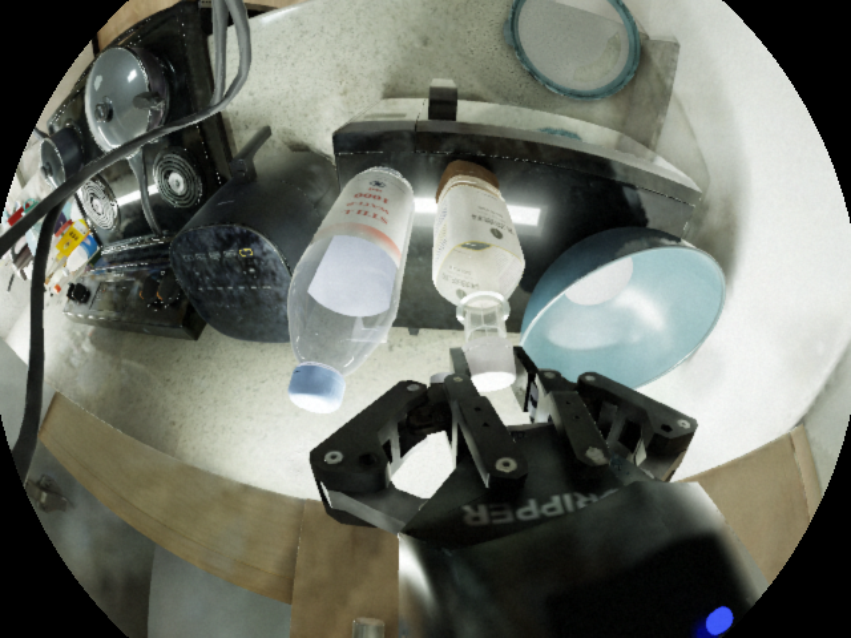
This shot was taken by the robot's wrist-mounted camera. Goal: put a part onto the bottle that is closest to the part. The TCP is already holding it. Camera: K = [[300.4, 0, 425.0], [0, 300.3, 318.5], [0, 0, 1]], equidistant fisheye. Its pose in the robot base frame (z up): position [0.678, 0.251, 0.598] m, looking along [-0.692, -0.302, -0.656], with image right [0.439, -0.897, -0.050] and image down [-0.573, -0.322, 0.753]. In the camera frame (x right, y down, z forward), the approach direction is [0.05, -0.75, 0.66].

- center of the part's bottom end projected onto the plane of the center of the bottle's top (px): (485, 340)
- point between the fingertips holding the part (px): (484, 363)
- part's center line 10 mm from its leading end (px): (488, 365)

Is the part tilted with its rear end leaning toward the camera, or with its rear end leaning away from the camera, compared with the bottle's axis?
away
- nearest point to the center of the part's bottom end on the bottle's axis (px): (486, 347)
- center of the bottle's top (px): (485, 338)
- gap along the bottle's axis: 6.5 mm
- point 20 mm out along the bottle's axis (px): (488, 368)

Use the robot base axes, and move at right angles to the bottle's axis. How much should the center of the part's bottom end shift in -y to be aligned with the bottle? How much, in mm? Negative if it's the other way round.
-1.0

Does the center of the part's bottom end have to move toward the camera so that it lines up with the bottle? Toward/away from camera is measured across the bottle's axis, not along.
yes

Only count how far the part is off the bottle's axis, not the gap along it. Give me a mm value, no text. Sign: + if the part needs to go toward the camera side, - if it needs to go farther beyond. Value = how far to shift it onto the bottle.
1.9

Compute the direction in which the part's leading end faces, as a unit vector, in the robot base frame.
[0.07, 0.09, -0.99]
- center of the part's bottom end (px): (486, 349)
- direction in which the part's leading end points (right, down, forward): [0.00, -0.82, 0.58]

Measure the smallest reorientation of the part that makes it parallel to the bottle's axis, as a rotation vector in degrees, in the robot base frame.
[-5, 4, 0]
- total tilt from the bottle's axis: 7 degrees
